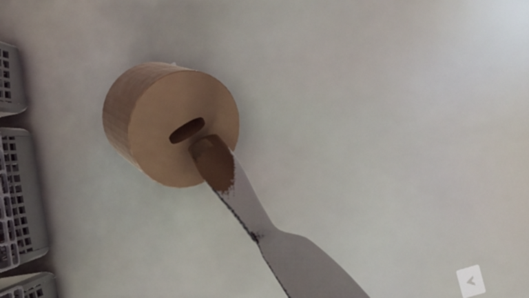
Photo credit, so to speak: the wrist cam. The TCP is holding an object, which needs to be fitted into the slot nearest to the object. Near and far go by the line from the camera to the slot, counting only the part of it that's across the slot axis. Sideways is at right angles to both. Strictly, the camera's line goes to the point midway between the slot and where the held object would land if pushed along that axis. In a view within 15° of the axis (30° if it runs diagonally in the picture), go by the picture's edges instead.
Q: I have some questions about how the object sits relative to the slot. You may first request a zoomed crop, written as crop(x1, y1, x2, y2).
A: crop(120, 60, 270, 210)
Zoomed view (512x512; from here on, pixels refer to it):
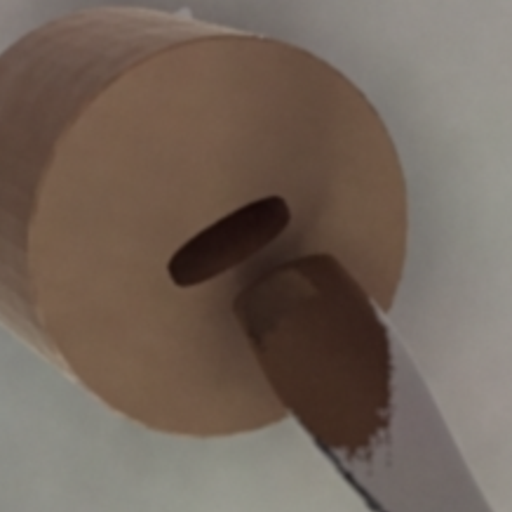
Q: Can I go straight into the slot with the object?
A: Not yet. Tilt the object's back end 9.9° up in the image and 8.7° away from the camera, pivoting on its leading end. Shift the object 2.0 mm up in the image and 9.4 mm toward the camera. Then push it straight in.
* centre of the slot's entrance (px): (230, 241)
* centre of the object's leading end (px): (280, 280)
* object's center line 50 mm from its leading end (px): (356, 390)
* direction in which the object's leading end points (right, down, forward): [-0.31, -0.31, 0.90]
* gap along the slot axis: 3.5 mm
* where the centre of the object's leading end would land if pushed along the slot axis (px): (272, 276)
